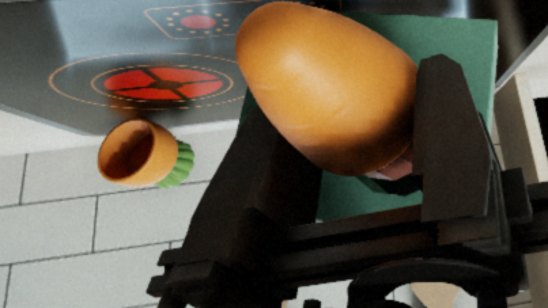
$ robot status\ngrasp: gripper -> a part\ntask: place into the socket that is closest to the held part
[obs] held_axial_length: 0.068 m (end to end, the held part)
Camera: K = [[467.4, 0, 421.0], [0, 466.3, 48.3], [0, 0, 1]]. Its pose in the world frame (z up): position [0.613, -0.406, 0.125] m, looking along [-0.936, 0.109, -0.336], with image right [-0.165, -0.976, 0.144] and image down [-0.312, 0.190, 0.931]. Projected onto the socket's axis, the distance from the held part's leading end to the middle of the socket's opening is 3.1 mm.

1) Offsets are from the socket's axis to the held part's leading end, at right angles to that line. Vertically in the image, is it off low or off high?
High
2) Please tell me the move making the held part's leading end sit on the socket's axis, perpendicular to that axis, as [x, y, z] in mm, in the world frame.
[0.0, -1.1, 1.3]
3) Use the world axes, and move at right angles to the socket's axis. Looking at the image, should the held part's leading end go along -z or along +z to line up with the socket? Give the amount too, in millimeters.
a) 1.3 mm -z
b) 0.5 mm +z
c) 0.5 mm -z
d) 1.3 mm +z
d
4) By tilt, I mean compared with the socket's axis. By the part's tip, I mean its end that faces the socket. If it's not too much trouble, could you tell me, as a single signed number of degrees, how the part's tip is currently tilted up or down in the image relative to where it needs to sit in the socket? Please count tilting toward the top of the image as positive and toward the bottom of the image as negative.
-8°
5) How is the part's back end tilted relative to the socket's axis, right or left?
Left
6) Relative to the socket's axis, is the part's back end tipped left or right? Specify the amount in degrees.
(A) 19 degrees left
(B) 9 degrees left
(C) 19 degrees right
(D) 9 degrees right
B
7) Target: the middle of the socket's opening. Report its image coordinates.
(397, 132)
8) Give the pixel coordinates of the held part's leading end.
(391, 127)
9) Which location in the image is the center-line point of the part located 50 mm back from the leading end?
(307, 61)
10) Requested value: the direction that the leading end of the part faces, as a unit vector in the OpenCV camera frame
[0.31, 0.43, 0.85]
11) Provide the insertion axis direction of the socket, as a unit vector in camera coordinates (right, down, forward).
[0.16, 0.31, 0.94]
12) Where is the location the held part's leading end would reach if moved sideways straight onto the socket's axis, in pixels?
(395, 131)
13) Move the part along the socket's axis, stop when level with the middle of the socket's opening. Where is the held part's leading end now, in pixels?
(393, 129)
